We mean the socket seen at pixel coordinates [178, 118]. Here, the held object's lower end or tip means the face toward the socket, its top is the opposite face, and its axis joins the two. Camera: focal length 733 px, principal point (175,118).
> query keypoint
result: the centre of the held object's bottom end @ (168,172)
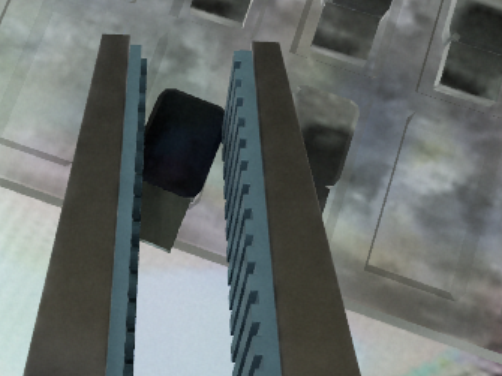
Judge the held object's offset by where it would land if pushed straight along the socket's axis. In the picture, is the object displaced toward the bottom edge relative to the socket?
Yes
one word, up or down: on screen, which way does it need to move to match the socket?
up
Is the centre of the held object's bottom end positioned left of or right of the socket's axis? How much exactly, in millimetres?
Left, 1.6 mm
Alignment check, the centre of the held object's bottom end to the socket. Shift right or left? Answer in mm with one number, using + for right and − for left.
+1.6
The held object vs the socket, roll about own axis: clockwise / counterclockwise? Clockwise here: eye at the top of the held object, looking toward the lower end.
Clockwise
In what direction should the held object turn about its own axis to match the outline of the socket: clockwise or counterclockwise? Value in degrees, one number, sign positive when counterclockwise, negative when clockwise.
+2
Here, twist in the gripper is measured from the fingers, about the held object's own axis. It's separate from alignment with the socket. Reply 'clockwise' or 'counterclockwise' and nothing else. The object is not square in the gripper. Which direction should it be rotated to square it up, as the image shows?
counterclockwise
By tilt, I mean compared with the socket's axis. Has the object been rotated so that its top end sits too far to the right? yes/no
yes
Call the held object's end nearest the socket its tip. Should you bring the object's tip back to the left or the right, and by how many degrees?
The right, 5°
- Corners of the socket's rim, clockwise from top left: (162,30), (248,58), (196,211), (106,180)
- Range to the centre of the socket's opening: 15.3 cm
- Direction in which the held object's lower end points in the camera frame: [-0.03, 0.29, 0.96]
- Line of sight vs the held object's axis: 12°
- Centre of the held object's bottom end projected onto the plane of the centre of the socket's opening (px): (171,179)
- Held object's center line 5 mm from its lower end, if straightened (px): (167,168)
